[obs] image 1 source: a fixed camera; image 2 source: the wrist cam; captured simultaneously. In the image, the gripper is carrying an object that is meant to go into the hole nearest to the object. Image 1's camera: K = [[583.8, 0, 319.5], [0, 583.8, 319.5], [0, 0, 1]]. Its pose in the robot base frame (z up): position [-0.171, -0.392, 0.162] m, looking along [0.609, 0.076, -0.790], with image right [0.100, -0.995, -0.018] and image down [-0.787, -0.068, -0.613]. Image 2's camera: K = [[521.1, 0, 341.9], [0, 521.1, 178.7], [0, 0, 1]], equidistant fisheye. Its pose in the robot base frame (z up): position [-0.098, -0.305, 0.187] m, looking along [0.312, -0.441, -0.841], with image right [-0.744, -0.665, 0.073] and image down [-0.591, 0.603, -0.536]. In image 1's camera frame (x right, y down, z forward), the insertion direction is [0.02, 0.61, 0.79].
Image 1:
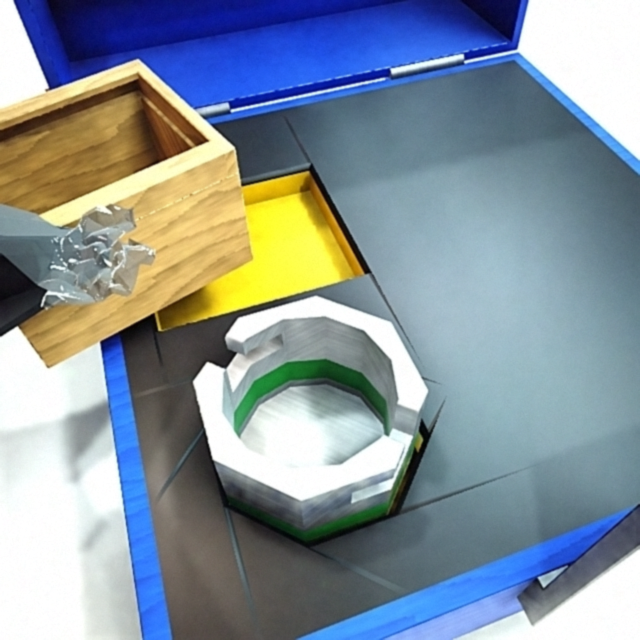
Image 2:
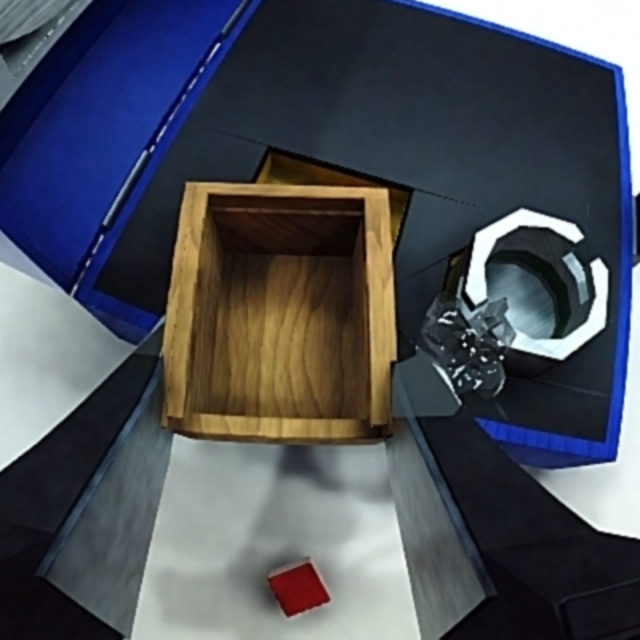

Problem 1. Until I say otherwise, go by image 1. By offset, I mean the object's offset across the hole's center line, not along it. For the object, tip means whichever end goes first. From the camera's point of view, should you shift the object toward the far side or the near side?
The far side

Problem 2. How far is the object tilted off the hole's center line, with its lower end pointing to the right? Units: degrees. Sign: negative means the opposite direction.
0

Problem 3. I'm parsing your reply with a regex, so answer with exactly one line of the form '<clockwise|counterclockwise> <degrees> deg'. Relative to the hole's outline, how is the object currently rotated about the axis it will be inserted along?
counterclockwise 17 deg

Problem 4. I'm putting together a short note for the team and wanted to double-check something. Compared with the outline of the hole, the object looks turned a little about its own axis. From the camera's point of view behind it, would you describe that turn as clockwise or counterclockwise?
Counterclockwise

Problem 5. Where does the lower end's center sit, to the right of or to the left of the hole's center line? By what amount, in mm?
33 mm left

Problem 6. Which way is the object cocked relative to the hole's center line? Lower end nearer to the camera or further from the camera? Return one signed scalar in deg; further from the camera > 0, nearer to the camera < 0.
0
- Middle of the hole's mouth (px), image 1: (241, 237)
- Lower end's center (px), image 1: (117, 256)
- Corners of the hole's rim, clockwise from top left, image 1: (126, 206), (310, 163), (370, 272), (154, 332)
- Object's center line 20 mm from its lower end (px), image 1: (91, 195)
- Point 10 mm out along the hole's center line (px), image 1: (237, 210)
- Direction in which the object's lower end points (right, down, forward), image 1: [0.02, 0.61, 0.79]
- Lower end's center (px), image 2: (285, 341)
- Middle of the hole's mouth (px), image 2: (311, 242)
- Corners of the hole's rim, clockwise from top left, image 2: (268, 146), (413, 188), (365, 358), (197, 302)
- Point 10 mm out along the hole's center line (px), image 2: (312, 227)
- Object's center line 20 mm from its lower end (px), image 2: (282, 320)
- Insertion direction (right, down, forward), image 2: [-0.07, 0.54, 0.84]
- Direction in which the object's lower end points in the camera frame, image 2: [-0.07, 0.53, 0.85]
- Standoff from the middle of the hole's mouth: 8 mm
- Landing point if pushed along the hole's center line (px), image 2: (286, 348)
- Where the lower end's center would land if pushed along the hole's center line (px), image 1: (125, 276)
